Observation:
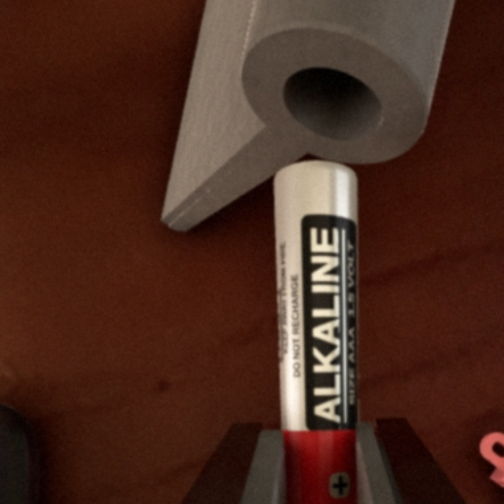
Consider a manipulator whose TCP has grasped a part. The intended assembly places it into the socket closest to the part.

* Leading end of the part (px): [315, 176]
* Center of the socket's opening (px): [333, 107]
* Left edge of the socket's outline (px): [282, 91]
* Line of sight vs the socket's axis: 57.7°

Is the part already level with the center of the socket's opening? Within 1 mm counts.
No
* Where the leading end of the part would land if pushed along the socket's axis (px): [333, 93]
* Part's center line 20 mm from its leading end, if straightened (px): [280, 336]
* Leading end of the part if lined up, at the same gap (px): [315, 187]

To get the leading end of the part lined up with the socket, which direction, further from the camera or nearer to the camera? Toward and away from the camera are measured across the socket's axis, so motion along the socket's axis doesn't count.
Further

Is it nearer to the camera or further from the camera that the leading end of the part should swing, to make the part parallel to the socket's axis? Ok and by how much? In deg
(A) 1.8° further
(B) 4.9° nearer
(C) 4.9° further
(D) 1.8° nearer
C

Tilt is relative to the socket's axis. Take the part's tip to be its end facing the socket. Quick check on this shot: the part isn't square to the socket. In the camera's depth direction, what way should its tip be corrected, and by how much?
Away from the camera, 4.9°
